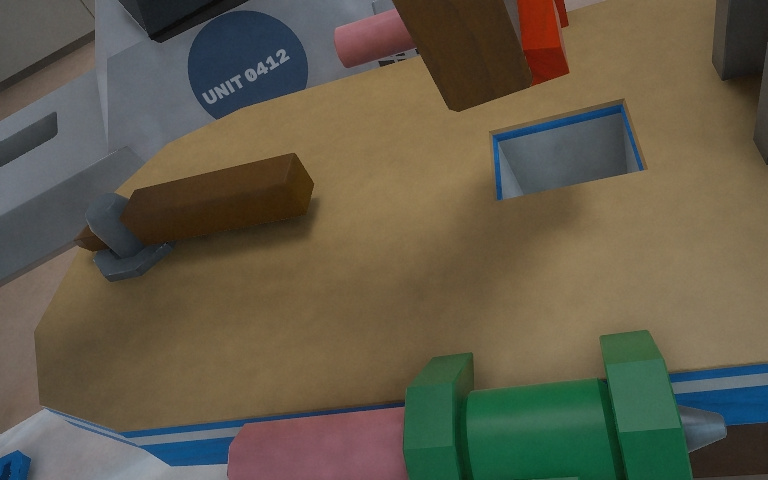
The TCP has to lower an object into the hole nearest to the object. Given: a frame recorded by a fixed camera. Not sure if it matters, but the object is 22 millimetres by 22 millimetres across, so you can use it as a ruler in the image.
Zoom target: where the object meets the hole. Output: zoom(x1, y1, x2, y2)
zoom(370, 0, 750, 380)
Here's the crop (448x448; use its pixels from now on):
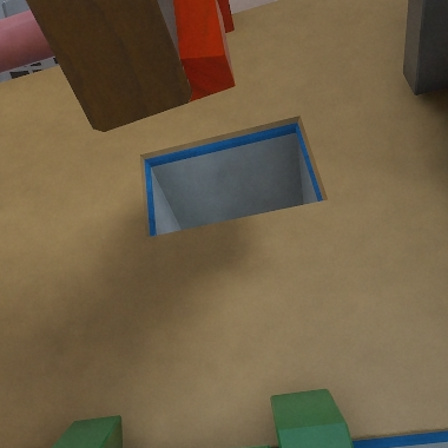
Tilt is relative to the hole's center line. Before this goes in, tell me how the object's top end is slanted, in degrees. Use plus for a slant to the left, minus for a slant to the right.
+7°
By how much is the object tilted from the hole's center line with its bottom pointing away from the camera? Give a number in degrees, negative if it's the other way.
1
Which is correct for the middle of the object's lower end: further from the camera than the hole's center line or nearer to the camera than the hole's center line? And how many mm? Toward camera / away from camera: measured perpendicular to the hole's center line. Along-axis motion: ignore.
5 mm nearer
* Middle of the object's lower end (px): [161, 74]
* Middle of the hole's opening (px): [224, 175]
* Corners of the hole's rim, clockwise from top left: [141, 155], [298, 116], [325, 199], [147, 236]
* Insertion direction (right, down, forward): [0.35, 0.64, 0.68]
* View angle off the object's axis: 57°
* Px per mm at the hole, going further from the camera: 3.4
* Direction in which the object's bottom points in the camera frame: [0.46, 0.60, 0.66]
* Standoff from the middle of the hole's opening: 29 mm
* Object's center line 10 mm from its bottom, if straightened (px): [147, 19]
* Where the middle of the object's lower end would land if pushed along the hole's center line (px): [193, 200]
